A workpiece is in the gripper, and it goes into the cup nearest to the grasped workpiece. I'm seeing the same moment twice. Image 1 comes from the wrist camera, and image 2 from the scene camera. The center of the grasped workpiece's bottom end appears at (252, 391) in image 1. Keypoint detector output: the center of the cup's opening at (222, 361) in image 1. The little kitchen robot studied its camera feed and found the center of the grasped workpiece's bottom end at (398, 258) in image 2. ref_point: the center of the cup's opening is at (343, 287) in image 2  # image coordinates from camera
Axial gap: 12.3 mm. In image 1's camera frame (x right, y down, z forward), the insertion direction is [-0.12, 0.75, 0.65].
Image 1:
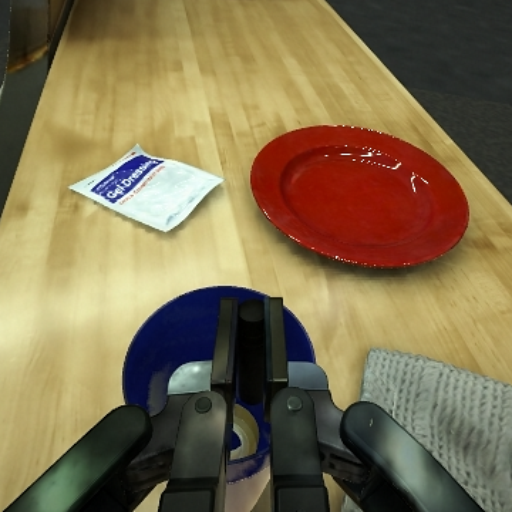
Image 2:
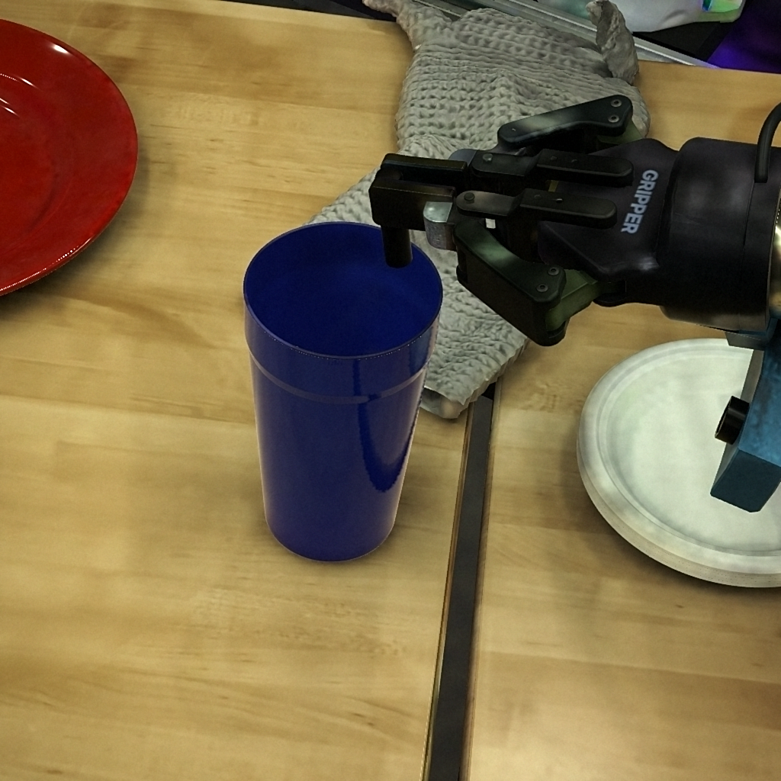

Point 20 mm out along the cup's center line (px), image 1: (223, 336)
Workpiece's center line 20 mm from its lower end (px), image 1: (252, 360)
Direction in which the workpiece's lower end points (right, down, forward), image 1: [-0.05, 0.83, 0.55]
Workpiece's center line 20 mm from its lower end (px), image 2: (394, 224)
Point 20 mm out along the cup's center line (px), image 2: (345, 253)
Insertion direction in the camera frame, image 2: [-0.05, 0.70, 0.72]
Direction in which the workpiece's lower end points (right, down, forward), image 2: [0.09, 0.68, 0.73]
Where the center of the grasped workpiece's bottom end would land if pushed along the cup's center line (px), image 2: (397, 279)
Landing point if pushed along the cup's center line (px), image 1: (251, 405)
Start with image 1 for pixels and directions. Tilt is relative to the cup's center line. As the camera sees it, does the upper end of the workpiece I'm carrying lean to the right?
No
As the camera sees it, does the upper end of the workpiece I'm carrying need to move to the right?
Yes
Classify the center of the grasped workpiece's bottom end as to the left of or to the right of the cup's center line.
Right
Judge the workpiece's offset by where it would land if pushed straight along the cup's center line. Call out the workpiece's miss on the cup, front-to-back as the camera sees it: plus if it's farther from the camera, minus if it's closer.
-19.8 mm
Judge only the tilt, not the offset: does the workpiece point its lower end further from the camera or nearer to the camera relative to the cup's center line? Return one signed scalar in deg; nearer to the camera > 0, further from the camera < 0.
8
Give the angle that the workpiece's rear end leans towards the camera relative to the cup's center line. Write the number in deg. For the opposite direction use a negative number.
-8
